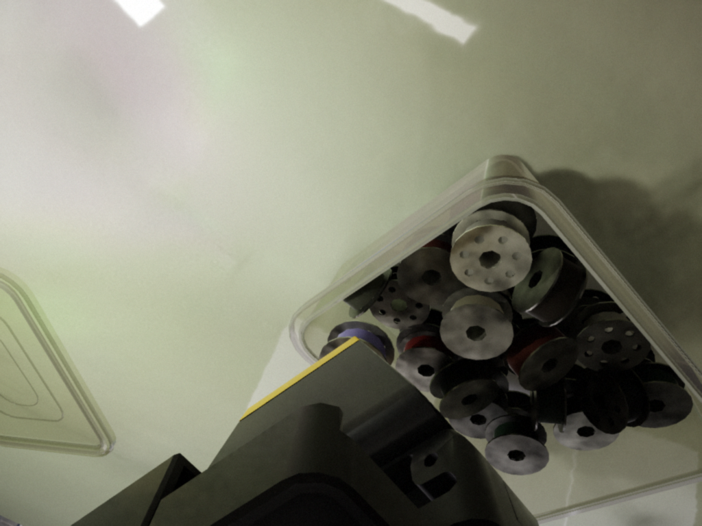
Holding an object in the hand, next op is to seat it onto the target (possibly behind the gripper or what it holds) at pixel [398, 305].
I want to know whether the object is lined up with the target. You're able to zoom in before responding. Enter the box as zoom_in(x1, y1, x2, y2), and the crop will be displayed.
zoom_in(260, 230, 440, 410)
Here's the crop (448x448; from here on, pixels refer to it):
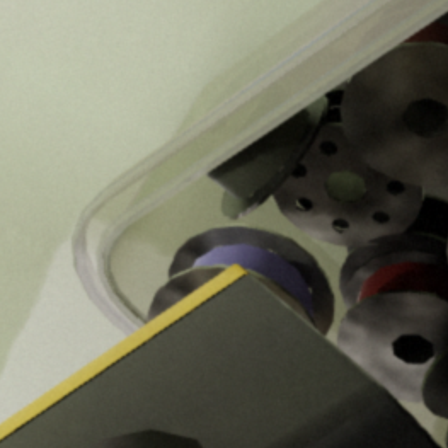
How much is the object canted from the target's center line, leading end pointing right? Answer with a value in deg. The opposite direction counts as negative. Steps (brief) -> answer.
Leading end at (250, 294)
10 mm back along its center line: (229, 347)
If it were straight, that would be at (233, 353)
The difference has a component of 5.5 px left
At about 8.64 px/mm, that's 5.5 / 8.64 = 0.6 mm
Its tail end leans asin(0.6 / 10) = 3° that way, so its leading end points right
=> 3
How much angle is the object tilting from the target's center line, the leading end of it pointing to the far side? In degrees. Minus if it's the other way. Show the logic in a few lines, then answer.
If it were straight, the object would be seen about 45° from end-on
It's seen about 41° from end-on
Its tail end leans 45 - 41 = 4° to the near side, so its leading end points to the far side
=> 4
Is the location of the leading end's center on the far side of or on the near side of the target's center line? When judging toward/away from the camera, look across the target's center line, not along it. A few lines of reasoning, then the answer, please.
Leading end at (250, 294), target at (345, 188)
Gap along the axis ≈ 22.6 mm
Pushed straight on, it lands at (283, 180)
Its miss has a component of 7.7 px to the far side
Scale that way ≈ 5.69 px/mm
Offset = 7.7 / 5.69 = 1.4 mm
=> Far side
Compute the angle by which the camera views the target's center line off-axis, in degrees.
39°
